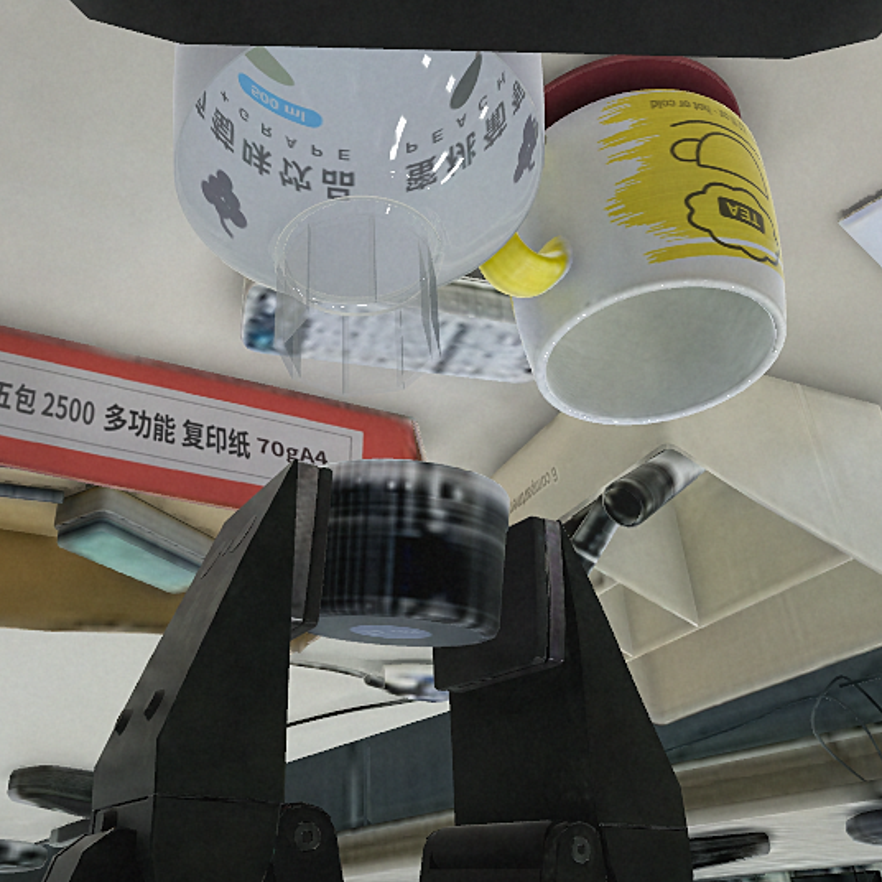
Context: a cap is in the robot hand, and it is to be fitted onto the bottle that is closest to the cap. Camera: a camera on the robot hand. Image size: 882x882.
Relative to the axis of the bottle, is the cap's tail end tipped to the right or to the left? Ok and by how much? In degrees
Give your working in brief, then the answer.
Leading end at (398, 494)
20 mm back along its center line: (390, 630)
If it were straight, that would be at (403, 624)
The difference has a component of 13.0 px to the left
At about 7.26 px/mm, that's 13.0 / 7.26 = 1.8 mm
Its tail end leans asin(1.8 / 20) = 5° that way, so its leading end points to the right
So: 5° left
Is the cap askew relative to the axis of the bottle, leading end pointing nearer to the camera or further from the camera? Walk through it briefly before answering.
If it were straight, the cap would be seen about 62° from end-on
It's seen about 73° from end-on
Its tail end leans 73 - 62 = 11° further from the camera, so its leading end points nearer to the camera
So: Nearer
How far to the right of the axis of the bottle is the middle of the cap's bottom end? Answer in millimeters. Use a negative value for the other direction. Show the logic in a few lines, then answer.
Leading end at (398, 494), bottle at (358, 352)
Gap along the axis ≈ 24.4 mm
Pushed straight on, it lands at (393, 358)
Its miss has a component of 35.3 px to the right
Scale that way ≈ 6.35 px/mm
Offset = 35.3 / 6.35 = 5.6 mm
So: +5.6
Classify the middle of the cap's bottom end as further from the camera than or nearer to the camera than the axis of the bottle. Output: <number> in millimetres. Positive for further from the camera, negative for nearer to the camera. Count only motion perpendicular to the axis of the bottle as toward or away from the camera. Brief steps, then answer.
Leading end at (398, 494), bottle at (358, 352)
Gap along the axis ≈ 24.4 mm
Pushed straight on, it lands at (393, 358)
Its miss has a component of 7.1 px further from the camera
Scale that way ≈ 3.82 px/mm
Offset = 7.1 / 3.82 = 1.9 mm
So: +1.9
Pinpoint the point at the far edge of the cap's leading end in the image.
(399, 523)
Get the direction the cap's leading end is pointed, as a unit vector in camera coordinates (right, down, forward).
[0.08, -0.96, 0.29]
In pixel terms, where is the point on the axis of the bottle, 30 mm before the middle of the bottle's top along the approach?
(360, 524)
